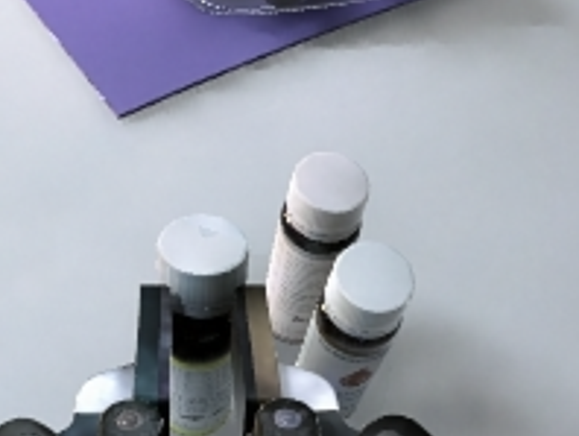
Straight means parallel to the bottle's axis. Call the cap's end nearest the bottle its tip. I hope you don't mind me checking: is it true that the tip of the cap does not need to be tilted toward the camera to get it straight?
Yes
